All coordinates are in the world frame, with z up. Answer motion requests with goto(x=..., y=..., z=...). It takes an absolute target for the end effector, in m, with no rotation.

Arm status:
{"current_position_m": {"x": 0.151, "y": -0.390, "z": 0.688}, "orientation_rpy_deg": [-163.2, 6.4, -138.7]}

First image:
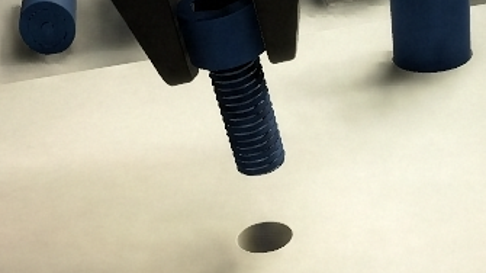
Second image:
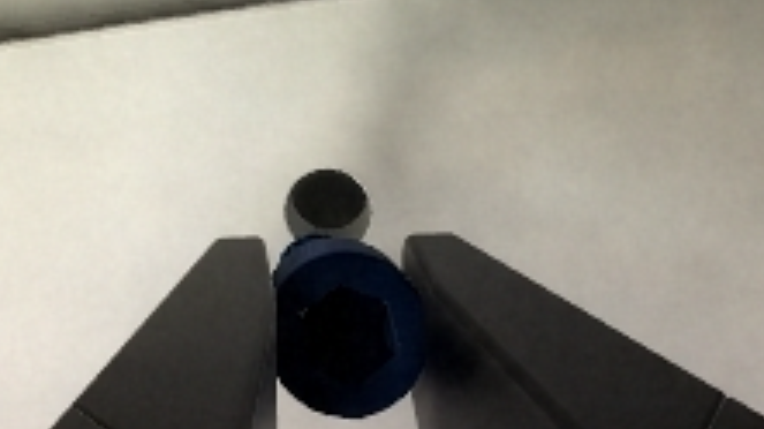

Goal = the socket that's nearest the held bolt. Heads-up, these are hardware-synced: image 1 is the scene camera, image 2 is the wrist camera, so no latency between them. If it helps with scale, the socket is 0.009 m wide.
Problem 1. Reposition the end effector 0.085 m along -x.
goto(x=0.066, y=-0.390, z=0.688)
